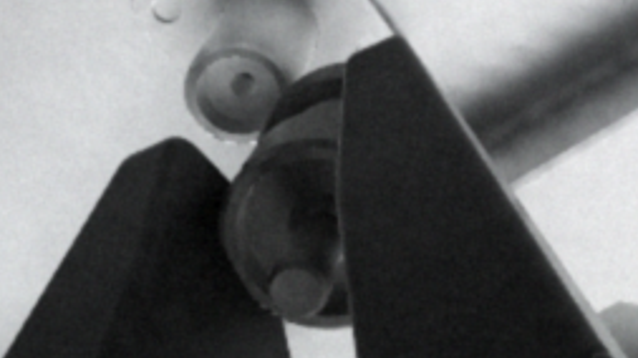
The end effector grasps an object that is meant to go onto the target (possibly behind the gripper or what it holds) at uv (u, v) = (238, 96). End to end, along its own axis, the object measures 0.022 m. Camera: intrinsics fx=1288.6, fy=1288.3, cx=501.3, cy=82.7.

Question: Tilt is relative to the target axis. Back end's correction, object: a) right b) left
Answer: a
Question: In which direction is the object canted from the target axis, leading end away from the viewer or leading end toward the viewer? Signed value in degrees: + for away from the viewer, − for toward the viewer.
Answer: 1
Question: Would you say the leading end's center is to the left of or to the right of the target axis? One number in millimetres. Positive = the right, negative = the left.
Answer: 9.9
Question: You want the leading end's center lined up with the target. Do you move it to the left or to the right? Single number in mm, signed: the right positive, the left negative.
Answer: -9.9
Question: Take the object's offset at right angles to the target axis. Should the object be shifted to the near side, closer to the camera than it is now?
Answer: Yes
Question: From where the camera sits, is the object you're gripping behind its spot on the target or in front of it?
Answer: Behind
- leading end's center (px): (361, 152)
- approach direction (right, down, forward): [-0.02, -0.37, 0.93]
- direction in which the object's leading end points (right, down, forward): [0.07, -0.31, 0.95]
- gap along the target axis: 1.5 mm
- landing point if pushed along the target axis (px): (362, 144)
